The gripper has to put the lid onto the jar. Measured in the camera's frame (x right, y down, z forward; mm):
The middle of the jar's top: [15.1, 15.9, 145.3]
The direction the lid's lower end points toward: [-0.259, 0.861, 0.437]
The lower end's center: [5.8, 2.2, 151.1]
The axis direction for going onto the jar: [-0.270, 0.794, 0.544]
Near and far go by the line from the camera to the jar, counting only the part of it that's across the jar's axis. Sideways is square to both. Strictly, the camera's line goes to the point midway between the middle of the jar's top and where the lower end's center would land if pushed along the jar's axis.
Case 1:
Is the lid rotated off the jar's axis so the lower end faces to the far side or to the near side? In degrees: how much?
7° to the near side
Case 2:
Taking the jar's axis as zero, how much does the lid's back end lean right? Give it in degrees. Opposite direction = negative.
-3
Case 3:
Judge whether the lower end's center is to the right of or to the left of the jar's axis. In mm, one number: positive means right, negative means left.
-14
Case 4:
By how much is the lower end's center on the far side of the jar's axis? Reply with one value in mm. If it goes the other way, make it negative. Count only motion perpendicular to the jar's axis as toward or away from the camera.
9
